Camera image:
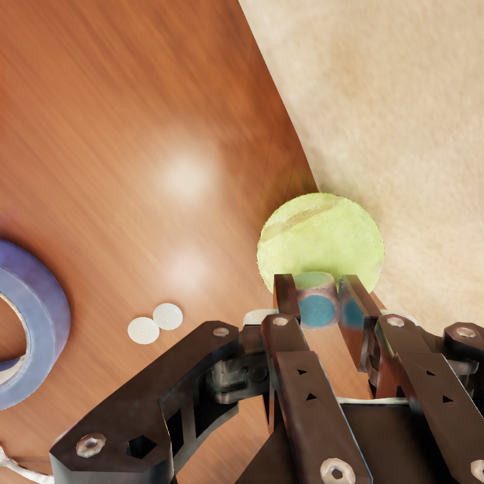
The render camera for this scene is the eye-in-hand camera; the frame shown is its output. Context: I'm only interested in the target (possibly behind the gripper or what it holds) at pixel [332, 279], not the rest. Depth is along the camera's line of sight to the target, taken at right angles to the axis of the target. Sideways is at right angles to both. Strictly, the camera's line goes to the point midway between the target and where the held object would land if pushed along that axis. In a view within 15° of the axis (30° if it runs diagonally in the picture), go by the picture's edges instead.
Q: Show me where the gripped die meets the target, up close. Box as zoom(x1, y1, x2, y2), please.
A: zoom(220, 240, 370, 390)
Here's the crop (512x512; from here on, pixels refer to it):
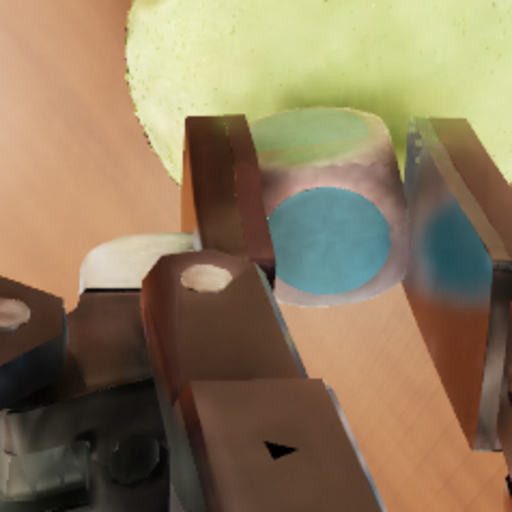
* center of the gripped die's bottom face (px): [307, 170]
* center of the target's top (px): [383, 136]
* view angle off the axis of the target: 29°
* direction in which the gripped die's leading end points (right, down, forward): [0.02, -0.25, 0.97]
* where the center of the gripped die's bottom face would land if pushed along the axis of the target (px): [305, 166]
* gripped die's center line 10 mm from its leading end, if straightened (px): [320, 208]
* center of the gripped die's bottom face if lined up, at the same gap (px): [385, 140]
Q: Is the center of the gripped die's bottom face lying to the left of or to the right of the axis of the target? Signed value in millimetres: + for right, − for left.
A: -10.9
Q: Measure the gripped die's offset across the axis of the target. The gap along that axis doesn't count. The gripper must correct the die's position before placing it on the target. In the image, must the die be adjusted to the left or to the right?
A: To the right
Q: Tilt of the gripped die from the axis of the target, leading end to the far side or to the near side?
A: far side
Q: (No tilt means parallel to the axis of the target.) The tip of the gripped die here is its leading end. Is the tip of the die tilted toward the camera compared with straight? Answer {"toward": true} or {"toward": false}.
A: {"toward": false}
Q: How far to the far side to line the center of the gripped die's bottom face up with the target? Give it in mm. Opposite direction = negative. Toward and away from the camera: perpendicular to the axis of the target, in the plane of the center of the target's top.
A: -0.1
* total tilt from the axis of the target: 6°
